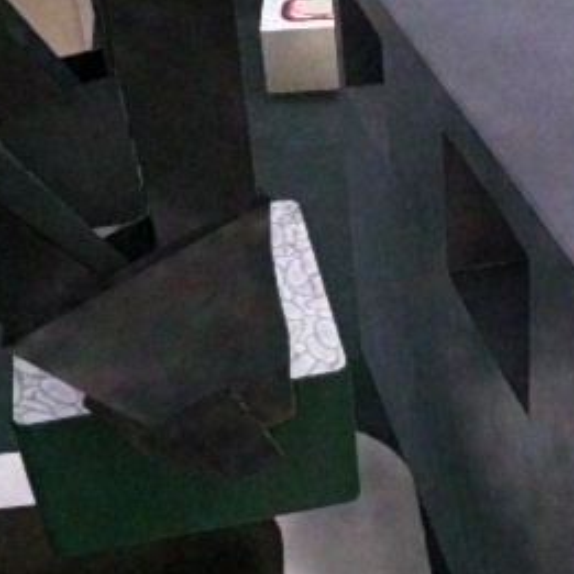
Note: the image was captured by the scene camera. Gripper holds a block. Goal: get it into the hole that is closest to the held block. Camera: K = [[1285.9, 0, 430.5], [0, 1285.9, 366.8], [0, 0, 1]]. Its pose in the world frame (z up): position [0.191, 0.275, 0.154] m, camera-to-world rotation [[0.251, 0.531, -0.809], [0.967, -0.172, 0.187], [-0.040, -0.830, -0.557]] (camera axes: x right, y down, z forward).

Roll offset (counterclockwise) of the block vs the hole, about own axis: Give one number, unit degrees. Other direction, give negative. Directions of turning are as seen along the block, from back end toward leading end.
-7
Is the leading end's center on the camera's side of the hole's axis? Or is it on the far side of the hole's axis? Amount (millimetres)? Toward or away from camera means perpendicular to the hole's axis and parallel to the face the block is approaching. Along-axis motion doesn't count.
2.4 mm to the far side
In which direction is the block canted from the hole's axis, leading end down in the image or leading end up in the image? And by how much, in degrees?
0°
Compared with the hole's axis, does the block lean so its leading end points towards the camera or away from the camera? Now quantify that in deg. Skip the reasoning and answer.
1° towards
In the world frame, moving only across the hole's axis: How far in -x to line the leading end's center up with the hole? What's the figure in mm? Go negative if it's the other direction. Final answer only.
1.3
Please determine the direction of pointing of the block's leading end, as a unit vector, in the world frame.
[0.02, 1.00, 0.01]
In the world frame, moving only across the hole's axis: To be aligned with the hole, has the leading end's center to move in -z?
No
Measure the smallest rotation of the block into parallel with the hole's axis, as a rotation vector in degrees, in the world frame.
[0, 0, 1]
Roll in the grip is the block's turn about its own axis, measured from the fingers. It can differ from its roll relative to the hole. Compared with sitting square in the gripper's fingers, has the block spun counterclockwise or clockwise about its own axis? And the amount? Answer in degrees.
9° clockwise
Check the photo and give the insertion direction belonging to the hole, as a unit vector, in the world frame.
[0.00, 1.00, 0.00]
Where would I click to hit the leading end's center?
[330, 343]
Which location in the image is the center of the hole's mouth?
[483, 265]
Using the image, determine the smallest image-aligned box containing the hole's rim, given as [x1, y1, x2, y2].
[441, 125, 529, 422]
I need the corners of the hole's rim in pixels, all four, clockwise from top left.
[441, 125], [529, 253], [529, 422], [447, 275]
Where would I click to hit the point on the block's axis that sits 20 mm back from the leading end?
[169, 370]
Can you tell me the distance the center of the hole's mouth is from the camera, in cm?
16.3 cm
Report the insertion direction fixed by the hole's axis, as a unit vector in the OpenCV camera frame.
[0.97, -0.17, 0.19]
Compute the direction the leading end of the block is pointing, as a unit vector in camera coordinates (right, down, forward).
[0.97, -0.17, 0.17]
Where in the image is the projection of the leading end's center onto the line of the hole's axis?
[323, 292]
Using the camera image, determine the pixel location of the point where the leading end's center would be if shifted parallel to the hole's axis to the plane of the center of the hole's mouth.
[486, 316]
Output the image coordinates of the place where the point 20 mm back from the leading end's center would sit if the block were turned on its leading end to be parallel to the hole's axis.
[169, 370]
